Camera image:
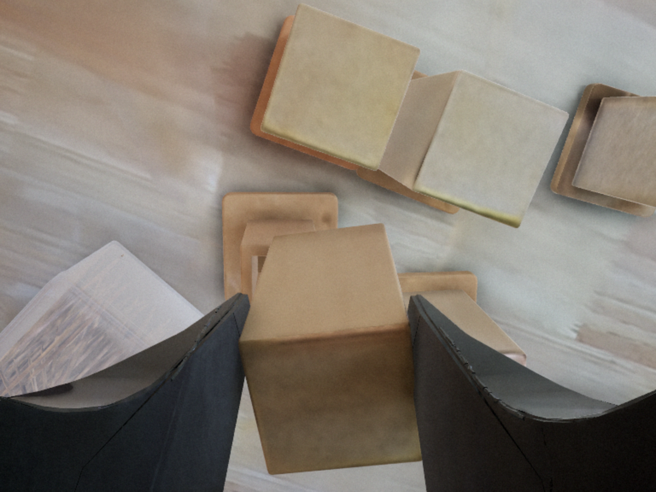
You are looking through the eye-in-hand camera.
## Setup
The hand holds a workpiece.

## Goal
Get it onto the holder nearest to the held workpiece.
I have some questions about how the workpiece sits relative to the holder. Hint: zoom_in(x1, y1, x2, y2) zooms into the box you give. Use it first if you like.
zoom_in(110, 70, 470, 430)
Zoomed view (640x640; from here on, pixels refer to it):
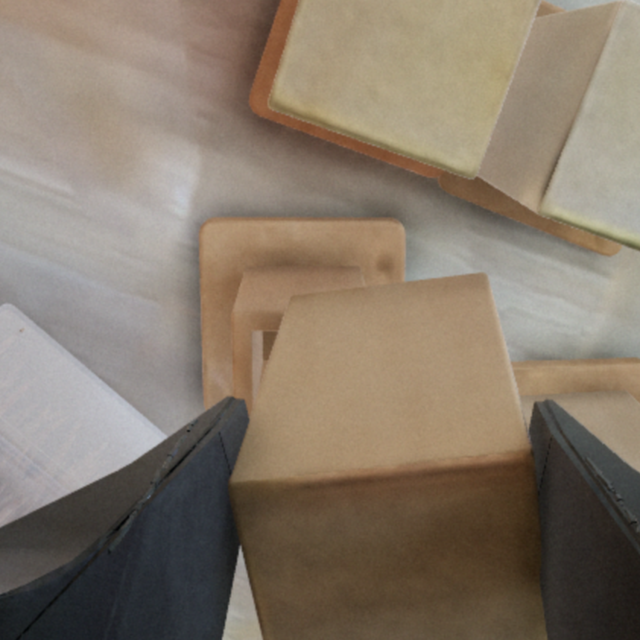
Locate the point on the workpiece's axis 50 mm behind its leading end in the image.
[400, 495]
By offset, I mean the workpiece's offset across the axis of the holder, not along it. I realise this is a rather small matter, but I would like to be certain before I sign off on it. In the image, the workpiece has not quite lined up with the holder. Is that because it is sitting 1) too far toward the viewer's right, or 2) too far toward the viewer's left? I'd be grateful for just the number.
1
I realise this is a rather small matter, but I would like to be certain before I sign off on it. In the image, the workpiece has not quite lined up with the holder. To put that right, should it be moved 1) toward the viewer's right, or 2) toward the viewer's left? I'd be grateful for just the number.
2
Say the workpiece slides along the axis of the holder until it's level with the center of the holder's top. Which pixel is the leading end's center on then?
[397, 364]
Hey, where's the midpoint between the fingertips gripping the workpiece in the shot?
[386, 389]
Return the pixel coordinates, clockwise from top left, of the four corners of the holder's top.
[229, 311], [374, 310], [373, 441], [233, 444]
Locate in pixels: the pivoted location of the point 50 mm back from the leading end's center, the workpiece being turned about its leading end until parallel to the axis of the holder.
[429, 465]
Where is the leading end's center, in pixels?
[401, 375]
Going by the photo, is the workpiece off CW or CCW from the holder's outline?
It's off 9° CCW.
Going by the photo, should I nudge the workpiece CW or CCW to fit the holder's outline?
Nudge it 9° CW.
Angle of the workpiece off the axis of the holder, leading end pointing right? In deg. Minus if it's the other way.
+6
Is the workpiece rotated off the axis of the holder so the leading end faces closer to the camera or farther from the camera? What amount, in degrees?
Closer, 5 degrees
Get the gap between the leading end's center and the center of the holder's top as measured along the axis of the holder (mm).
8.2 mm
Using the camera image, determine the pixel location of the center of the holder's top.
[303, 378]
